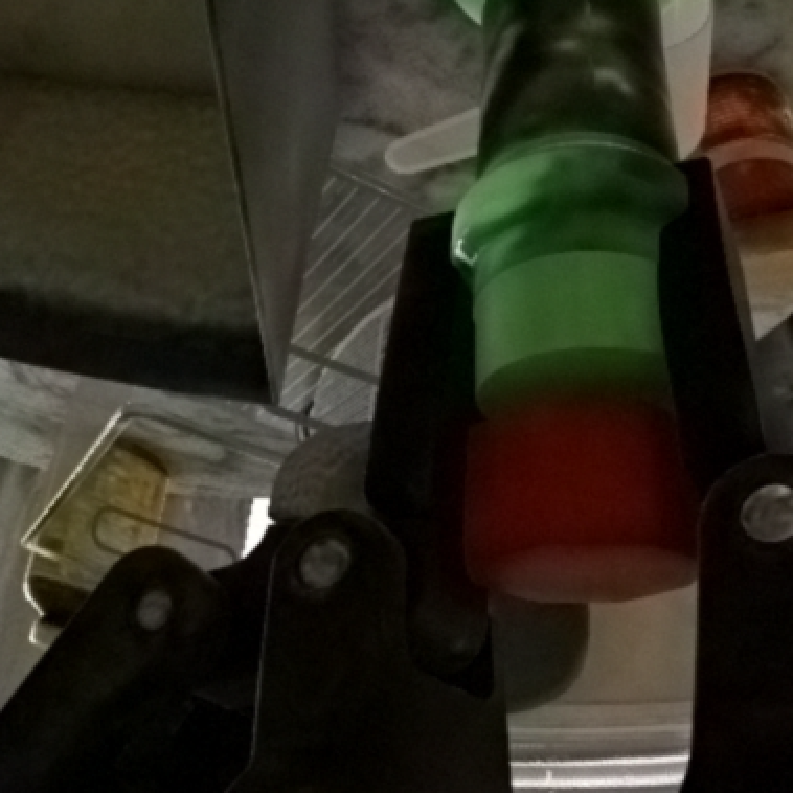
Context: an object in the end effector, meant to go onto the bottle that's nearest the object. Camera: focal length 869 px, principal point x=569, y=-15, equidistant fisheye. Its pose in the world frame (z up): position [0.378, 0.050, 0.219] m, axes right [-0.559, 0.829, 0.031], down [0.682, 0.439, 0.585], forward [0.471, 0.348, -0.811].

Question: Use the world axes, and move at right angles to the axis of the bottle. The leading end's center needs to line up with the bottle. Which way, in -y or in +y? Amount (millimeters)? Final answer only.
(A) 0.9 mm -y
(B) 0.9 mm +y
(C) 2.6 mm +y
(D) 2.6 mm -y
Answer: D
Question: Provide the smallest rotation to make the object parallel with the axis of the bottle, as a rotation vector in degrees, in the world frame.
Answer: [-1, 0, 0]
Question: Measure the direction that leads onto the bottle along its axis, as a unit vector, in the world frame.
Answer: [0.00, 0.00, -1.00]
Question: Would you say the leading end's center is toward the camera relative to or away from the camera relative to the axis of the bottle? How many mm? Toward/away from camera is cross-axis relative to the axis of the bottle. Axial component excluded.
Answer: away, 5.2 mm
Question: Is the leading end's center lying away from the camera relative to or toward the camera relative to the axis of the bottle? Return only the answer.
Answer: away
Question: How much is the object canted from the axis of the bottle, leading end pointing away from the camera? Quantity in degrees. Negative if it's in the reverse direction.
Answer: 1
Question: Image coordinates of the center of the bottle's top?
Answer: x=588, y=402
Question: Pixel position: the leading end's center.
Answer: x=585, y=452
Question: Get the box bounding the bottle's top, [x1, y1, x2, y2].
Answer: [475, 347, 701, 446]
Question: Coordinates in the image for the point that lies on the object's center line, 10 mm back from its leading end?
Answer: x=588, y=543
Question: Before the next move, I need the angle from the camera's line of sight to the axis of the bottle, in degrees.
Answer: 63 degrees
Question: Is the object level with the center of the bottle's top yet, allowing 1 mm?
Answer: no
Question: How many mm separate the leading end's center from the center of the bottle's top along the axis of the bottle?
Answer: 3.2 mm
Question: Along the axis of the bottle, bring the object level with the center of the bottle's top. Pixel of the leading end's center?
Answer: x=584, y=424
